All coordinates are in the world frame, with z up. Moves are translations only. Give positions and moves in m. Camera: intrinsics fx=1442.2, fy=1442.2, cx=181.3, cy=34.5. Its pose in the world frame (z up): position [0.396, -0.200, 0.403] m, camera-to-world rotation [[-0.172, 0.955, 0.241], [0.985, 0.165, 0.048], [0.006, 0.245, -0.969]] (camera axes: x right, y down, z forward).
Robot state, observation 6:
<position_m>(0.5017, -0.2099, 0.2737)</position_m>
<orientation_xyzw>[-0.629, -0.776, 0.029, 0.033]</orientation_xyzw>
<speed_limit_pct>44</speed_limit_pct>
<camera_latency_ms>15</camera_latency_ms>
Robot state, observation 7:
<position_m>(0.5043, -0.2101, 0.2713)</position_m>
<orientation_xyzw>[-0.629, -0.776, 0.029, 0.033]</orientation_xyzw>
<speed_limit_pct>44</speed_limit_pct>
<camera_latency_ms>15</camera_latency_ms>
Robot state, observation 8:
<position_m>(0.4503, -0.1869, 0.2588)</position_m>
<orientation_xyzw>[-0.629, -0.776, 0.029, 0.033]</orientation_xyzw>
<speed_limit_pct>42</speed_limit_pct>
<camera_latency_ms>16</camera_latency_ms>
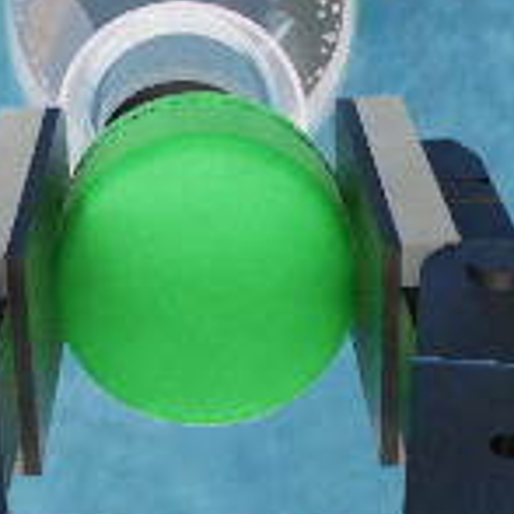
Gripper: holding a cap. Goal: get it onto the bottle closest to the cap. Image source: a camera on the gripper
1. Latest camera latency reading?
16 ms

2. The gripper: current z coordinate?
0.2588 m

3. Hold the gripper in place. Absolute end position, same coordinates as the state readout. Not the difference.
(0.4503, -0.1869, 0.2588)

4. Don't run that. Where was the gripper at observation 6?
(0.5017, -0.2099, 0.2737)

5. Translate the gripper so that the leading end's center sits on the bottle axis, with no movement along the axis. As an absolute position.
(0.4509, -0.1889, 0.2588)
